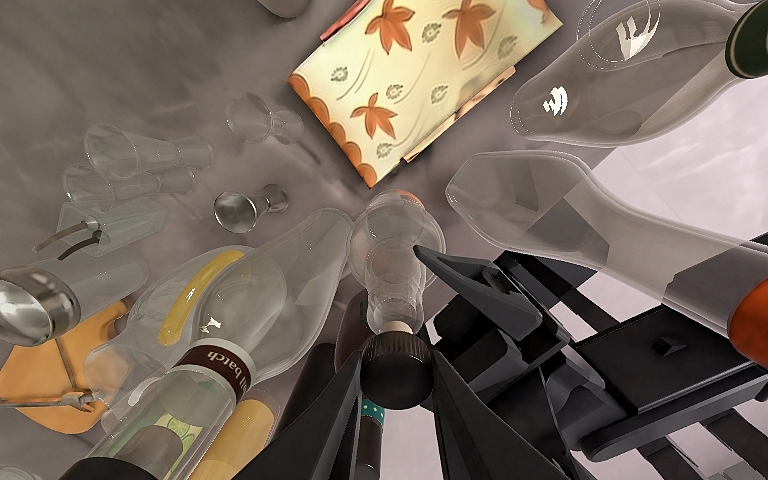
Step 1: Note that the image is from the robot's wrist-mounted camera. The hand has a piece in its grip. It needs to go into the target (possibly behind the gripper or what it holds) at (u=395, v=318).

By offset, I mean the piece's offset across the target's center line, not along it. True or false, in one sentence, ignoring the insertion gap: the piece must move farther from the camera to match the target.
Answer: True, it must move farther from the camera.

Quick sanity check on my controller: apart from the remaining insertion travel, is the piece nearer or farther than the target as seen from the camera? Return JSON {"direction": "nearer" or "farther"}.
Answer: {"direction": "nearer"}

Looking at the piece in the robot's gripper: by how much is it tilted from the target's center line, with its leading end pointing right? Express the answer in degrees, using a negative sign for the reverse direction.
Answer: 0

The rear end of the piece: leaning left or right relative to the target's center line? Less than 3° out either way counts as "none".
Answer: none
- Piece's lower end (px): [395, 333]
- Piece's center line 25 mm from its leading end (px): [396, 378]
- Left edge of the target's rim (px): [373, 317]
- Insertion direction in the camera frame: [0.04, -0.32, 0.95]
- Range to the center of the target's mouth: 14.0 cm
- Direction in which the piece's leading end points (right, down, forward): [0.03, -0.33, 0.94]
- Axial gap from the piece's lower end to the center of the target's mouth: 14.7 mm
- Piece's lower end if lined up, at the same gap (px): [395, 337]
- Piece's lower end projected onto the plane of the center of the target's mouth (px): [395, 314]
